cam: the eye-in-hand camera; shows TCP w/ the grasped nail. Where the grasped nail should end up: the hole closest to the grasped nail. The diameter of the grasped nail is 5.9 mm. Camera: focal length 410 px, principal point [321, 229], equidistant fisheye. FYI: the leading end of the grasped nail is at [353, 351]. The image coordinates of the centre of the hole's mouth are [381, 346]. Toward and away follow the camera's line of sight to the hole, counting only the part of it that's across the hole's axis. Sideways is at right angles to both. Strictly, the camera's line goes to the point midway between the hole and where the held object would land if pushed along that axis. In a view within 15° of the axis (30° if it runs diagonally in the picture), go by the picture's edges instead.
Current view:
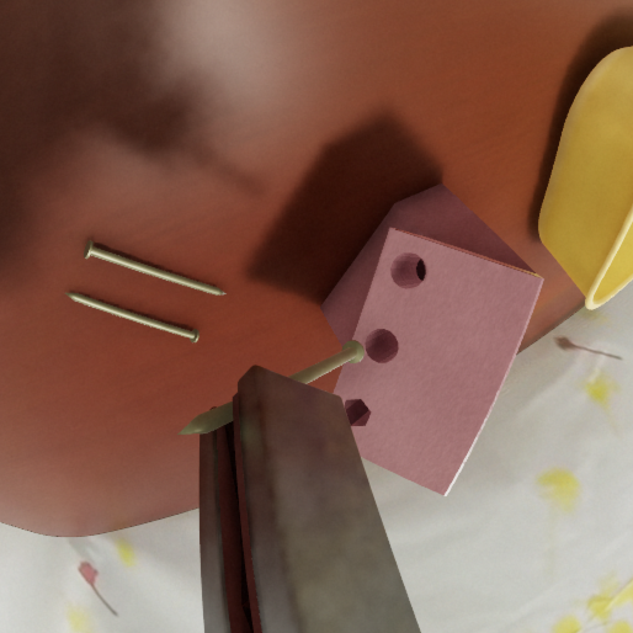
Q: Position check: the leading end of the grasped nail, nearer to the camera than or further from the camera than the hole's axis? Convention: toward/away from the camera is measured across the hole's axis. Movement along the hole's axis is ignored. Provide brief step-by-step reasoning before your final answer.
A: Leading end at [353, 351], hole at [381, 346]
Gap along the axis ≈ 13.5 mm
Pushed straight in, it lands at [372, 342]
Its miss has a component of 6.5 px further from the camera
Scale that way ≈ 3.25 px/mm
Offset = 6.5 / 3.25 = 2.0 mm
So: Further
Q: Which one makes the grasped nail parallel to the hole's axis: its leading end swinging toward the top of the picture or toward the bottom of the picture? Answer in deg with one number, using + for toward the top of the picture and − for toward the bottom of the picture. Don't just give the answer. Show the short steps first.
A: Leading end at [353, 351]
50 mm back along its center line: [224, 414]
If it were straight, that would be at [224, 408]
The difference has a component of 5.3 px toward the bottom of the picture
At about 6.44 px/mm, that's 5.3 / 6.44 = 0.8 mm
Its tail end leans asin(0.8 / 50) = 1° that way, so its leading end points toward the top of the picture
So: -1
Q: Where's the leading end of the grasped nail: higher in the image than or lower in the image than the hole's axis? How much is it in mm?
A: 2.2 mm higher
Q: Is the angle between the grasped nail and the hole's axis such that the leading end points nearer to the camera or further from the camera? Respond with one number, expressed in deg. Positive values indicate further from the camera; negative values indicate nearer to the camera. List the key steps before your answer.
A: If it were straight, the grasped nail would be seen about 26° from end-on
It's seen about 26° from end-on
Its tail end leans 26 - 26 = 0°
So: 0
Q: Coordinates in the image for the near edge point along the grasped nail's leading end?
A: [363, 346]
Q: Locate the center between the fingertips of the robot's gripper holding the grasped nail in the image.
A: [270, 412]
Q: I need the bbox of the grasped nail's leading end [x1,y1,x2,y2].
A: [343, 340, 364, 362]
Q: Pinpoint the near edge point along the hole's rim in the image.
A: [396, 338]
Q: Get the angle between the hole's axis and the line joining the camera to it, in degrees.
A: 22
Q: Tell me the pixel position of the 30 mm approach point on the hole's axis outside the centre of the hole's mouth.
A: [336, 370]
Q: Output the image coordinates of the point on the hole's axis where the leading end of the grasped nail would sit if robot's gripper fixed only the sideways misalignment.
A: [364, 355]
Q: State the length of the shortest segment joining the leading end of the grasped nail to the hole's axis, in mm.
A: 3.0
